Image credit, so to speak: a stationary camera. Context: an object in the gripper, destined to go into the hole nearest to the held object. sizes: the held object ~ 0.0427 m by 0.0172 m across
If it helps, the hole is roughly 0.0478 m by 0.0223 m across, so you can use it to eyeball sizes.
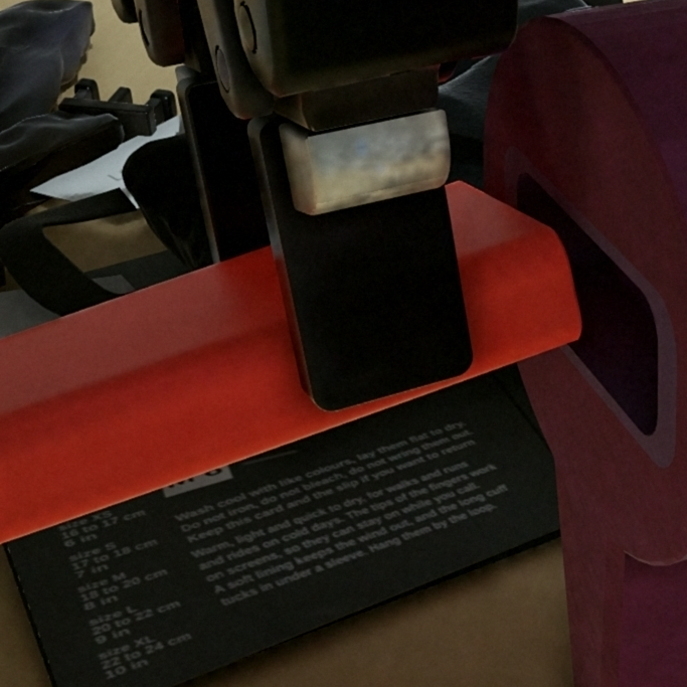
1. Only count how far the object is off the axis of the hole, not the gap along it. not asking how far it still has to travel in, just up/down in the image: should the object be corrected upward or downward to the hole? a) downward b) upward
a
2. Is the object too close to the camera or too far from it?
Too far
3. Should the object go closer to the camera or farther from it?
Closer
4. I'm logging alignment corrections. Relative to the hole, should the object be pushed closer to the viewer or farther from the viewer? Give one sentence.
It should be pushed closer to the viewer.
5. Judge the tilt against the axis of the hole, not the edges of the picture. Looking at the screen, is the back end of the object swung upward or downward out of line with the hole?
downward
